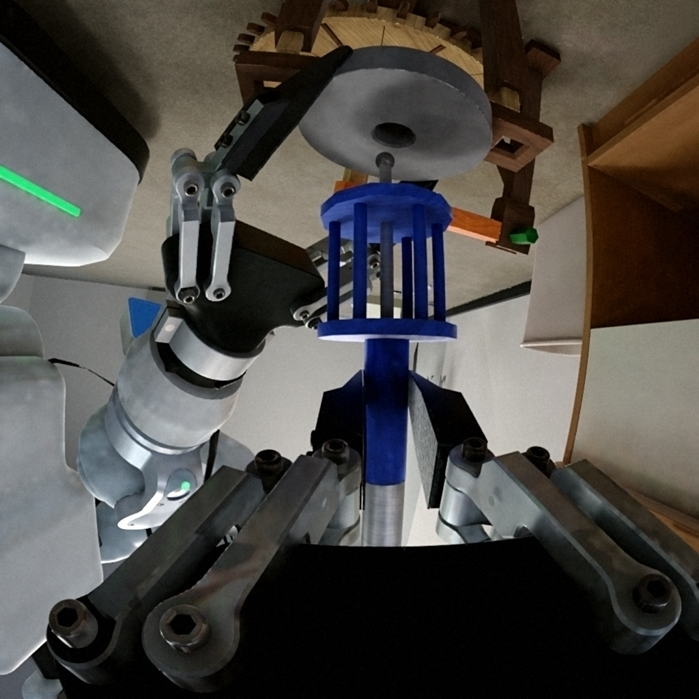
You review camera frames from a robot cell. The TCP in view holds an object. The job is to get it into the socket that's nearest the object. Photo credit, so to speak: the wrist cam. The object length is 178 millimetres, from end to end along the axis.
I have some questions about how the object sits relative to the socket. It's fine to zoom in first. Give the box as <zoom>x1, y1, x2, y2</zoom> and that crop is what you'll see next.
<zoom>310, 90, 440, 220</zoom>
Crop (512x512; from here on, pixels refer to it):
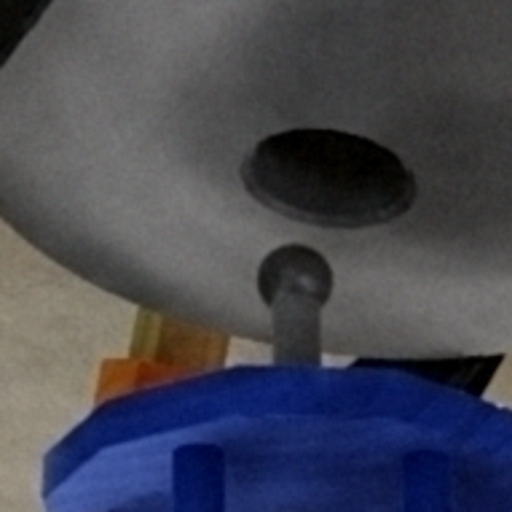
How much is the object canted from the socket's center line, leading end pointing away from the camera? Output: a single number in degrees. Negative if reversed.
0
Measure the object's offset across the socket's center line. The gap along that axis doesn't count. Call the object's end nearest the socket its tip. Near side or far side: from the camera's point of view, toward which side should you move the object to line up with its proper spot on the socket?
Near side
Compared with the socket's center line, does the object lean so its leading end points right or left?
Left
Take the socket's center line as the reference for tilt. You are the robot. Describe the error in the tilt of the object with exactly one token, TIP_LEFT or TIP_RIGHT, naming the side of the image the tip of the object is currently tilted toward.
TIP_LEFT
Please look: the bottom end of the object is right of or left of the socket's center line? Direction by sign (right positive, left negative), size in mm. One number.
-2.5
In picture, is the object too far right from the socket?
No
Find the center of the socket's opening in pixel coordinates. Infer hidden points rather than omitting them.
(328, 180)
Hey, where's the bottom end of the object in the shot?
(294, 249)
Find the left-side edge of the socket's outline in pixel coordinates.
(245, 168)
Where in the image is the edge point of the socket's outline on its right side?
(410, 194)
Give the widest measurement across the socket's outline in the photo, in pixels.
167
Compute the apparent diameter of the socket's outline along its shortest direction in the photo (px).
91
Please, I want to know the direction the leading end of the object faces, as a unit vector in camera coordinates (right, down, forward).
[0.01, -1.00, 0.02]
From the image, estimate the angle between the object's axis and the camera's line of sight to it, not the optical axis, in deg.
57
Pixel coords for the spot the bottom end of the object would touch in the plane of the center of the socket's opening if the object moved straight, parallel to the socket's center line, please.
(303, 188)
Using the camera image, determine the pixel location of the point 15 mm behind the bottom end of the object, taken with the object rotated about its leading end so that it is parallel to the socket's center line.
(275, 370)
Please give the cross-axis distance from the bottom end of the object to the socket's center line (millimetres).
3.4
